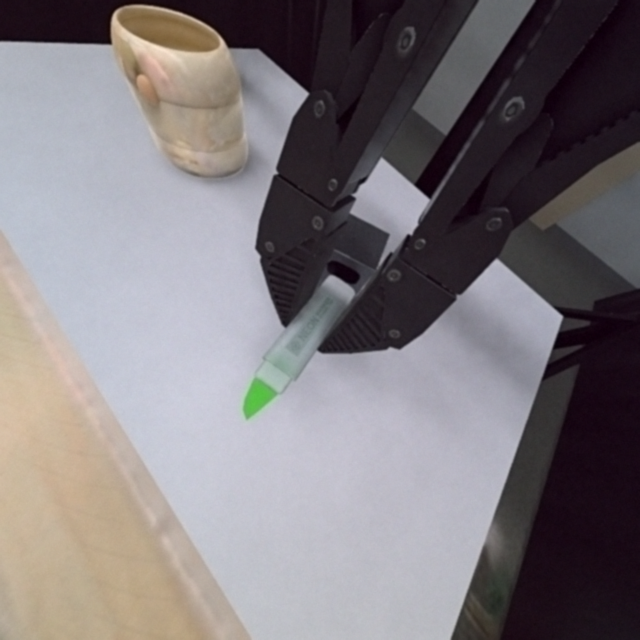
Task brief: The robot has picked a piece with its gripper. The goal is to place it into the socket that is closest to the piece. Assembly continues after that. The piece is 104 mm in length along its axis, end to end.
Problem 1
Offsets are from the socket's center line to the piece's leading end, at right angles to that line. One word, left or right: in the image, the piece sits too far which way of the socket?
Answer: right

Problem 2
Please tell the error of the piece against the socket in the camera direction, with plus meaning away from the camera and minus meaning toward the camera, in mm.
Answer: +5.9 mm

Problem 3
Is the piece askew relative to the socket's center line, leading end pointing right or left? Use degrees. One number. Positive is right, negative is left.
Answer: 9

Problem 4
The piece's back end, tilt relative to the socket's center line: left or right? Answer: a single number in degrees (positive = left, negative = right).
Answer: 9
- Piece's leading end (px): (341, 285)
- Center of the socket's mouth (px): (343, 272)
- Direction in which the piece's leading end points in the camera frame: [0.54, -0.73, 0.41]
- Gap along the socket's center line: 6.8 mm
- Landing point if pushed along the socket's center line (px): (344, 279)
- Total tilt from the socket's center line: 9°
